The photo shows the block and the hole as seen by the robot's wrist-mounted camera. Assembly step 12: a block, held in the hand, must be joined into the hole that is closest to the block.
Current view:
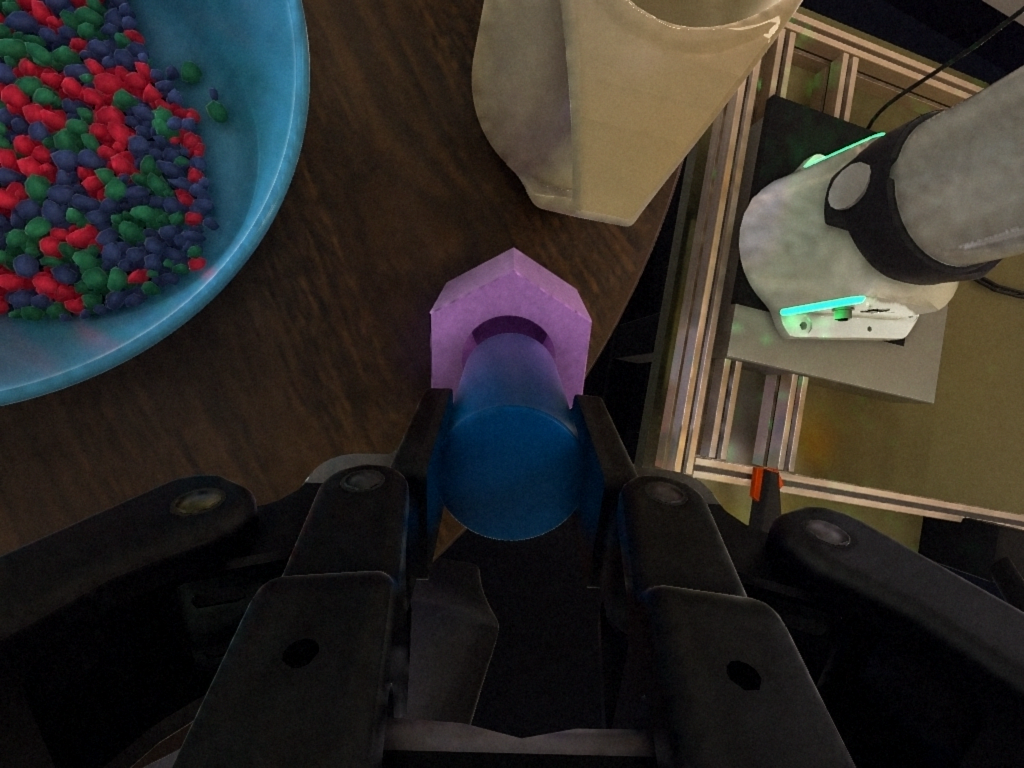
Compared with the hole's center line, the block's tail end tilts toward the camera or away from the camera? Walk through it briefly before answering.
If it were straight, the block would be seen about 25° from end-on
It's seen about 18° from end-on
Its tail end leans 25 - 18 = 7° toward the camera, so its leading end points away from the camera
Final answer: toward
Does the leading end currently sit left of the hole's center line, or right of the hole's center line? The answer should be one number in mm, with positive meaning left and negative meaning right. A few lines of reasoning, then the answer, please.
Leading end at (510, 378), hole at (508, 360)
Gap along the axis ≈ 4.8 mm
Pushed straight in, it lands at (510, 372)
Its miss has a component of 1.9 px right
Scale that way ≈ 3.14 px/mm
Offset = 1.9 / 3.14 = 0.6 mm
Final answer: -0.6
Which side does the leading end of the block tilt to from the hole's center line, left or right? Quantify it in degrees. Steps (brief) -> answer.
Leading end at (510, 378)
50 mm back along its center line: (511, 454)
If it were straight, that would be at (508, 475)
The difference has a component of 1.9 px right
At about 4.72 px/mm, that's 1.9 / 4.72 = 0.4 mm
Its tail end leans asin(0.4 / 50) = 0° that way
Final answer: 0 degrees
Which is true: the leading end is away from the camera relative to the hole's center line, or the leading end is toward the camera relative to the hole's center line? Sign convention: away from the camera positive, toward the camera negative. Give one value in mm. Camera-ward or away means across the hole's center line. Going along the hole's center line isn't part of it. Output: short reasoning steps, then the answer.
Leading end at (510, 378), hole at (508, 360)
Gap along the axis ≈ 4.8 mm
Pushed straight in, it lands at (510, 372)
Its miss has a component of 11.1 px away from the camera
Scale that way ≈ 2.89 px/mm
Offset = 11.1 / 2.89 = 3.8 mm
Final answer: 3.8
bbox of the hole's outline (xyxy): [461, 315, 556, 402]
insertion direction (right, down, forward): [0.00, -0.43, 0.90]
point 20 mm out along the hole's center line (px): (508, 388)
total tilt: 6 degrees
